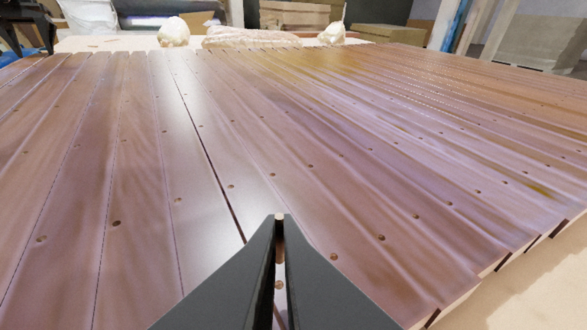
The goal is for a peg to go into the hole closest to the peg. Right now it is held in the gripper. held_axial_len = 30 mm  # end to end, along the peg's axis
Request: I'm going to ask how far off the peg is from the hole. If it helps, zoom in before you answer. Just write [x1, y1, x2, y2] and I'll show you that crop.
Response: [230, 220, 340, 330]
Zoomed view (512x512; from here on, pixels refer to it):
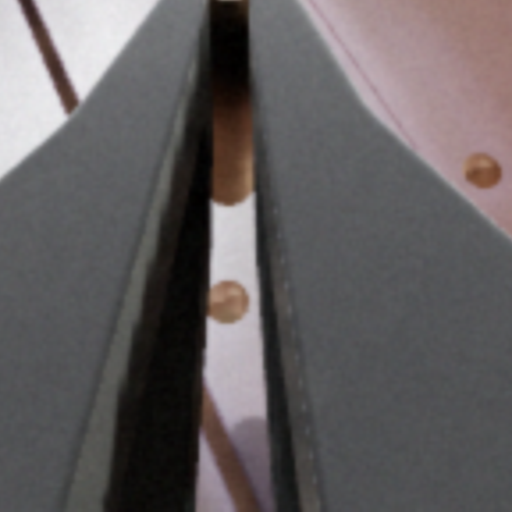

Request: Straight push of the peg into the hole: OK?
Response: No. Tilt the peg's back end 4.0 degrees toward the viewer, pivoting on its bottom. Move the peg 1 mm toward the viewer. Then slide it straight in.

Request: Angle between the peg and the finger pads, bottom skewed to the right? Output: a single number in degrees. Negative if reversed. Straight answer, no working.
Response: -1.8

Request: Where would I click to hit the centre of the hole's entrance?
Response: (227, 301)

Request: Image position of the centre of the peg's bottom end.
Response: (229, 188)

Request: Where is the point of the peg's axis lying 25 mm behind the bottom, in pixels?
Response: (229, 20)

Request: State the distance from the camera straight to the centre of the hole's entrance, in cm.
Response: 15.2 cm

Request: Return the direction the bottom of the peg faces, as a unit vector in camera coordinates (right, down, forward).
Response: [-0.03, 0.86, 0.50]

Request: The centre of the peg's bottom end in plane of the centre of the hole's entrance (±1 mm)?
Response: No

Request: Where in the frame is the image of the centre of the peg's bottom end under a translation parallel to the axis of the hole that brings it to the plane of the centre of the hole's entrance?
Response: (225, 297)
